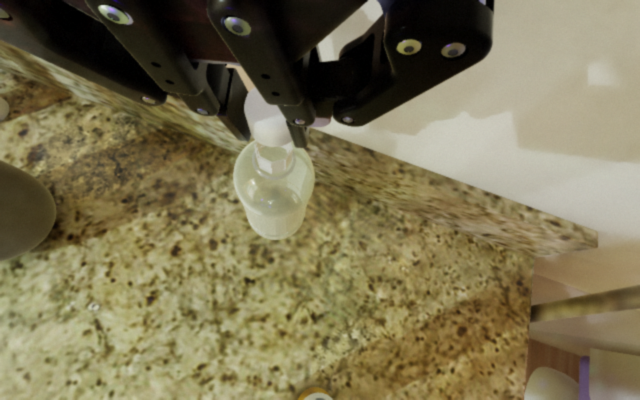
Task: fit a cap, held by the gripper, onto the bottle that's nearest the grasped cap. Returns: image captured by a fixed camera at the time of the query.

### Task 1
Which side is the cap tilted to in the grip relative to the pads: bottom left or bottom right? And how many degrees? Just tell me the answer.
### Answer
left, 1 degree
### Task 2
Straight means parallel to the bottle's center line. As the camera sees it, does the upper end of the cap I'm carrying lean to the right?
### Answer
No
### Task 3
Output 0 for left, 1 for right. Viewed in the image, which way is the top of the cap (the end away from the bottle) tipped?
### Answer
0
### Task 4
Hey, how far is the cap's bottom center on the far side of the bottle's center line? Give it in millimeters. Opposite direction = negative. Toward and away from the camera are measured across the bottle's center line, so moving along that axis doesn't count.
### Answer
5.6
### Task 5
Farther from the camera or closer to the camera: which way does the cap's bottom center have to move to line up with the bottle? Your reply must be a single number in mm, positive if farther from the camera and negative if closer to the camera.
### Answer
-5.6
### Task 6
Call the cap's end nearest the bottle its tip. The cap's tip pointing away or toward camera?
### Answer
toward
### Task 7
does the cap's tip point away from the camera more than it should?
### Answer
no
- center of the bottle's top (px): (273, 146)
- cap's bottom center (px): (275, 125)
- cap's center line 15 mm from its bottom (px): (271, 107)
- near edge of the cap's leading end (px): (275, 147)
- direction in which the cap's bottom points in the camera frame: [-0.02, 0.38, 0.93]
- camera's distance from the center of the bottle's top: 17.9 cm
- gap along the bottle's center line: 13.7 mm
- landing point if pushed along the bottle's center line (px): (275, 138)
